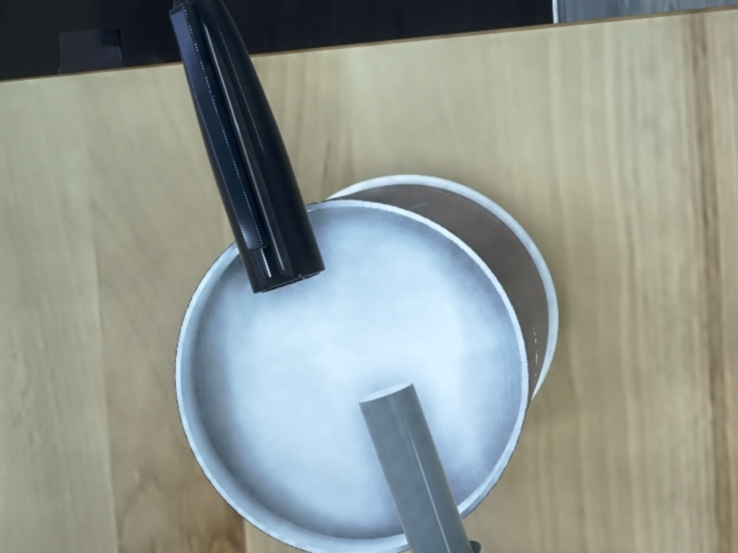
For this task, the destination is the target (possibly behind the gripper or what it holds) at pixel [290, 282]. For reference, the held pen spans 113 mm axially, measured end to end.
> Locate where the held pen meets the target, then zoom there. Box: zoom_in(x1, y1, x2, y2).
zoom_in(190, 113, 630, 553)
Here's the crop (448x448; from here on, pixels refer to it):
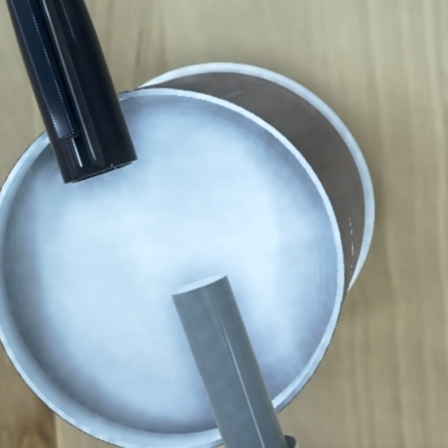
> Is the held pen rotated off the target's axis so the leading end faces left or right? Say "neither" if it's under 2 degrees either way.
neither
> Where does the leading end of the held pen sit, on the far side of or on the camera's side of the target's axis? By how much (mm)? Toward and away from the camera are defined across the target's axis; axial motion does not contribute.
Unclear from this view: somewhere between 13.0 mm to the camera's side and 0.0 mm. I'd look again from closer, or from another side.
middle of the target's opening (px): (102, 172)
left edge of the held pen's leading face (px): (170, 294)
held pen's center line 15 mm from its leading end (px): (232, 378)
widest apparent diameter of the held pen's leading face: 59 px
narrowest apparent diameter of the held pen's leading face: 7 px
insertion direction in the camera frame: [-0.32, -0.95, 0.01]
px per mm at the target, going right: 6.3
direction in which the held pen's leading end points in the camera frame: [-0.33, -0.94, 0.03]
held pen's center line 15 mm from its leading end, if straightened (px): (230, 379)
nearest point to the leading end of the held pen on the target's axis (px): (143, 296)
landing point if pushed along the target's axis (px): (154, 153)
